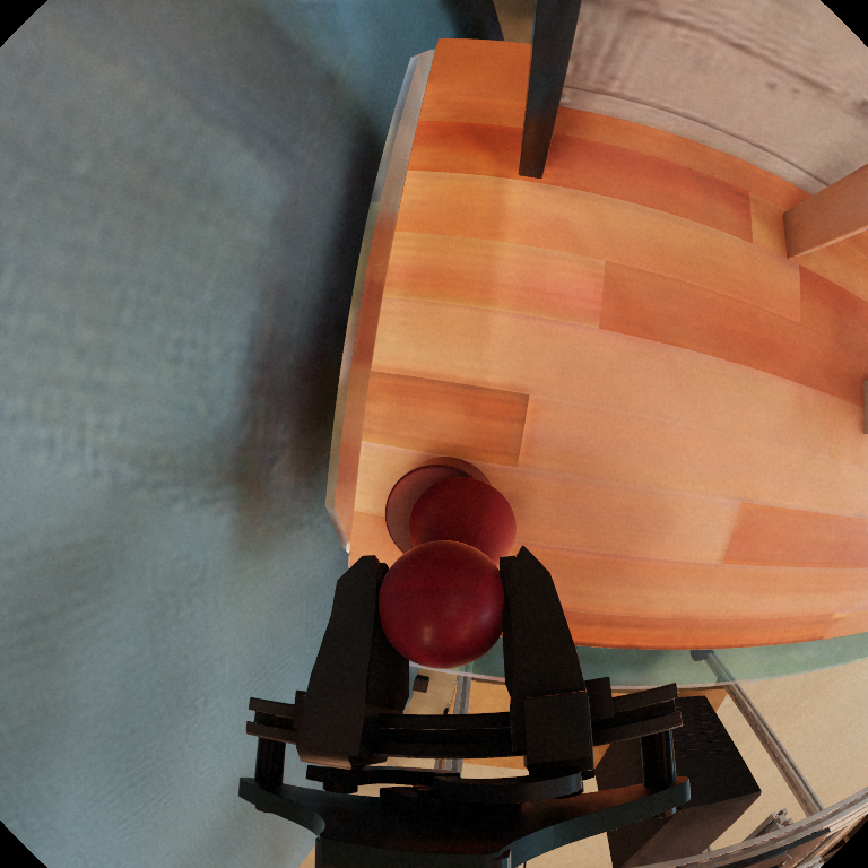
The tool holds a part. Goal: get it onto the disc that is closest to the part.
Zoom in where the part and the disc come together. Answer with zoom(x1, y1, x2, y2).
zoom(310, 390, 620, 700)
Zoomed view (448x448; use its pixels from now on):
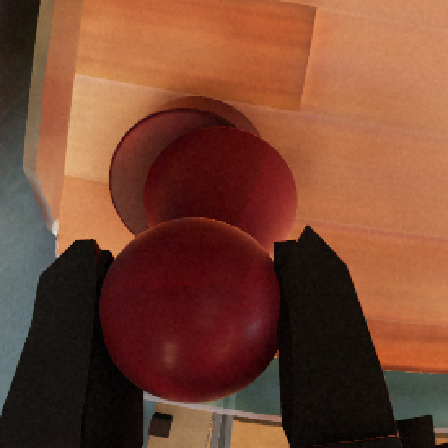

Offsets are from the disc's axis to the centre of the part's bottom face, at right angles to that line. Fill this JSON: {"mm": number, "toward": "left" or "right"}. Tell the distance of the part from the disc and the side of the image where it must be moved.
{"mm": 10, "toward": "left"}

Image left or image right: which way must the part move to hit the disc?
Image left

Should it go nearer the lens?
Yes

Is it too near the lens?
No

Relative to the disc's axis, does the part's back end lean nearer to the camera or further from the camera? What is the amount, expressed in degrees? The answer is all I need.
0°

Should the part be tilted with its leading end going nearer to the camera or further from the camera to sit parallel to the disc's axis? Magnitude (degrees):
0°

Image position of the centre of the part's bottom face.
(220, 200)

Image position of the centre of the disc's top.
(184, 186)

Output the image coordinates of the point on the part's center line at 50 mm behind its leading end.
(197, 297)

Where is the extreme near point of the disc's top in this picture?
(205, 111)

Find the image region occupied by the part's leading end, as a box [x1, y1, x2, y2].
[144, 125, 297, 269]

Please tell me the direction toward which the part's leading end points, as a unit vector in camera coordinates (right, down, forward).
[0.15, -0.11, 0.98]
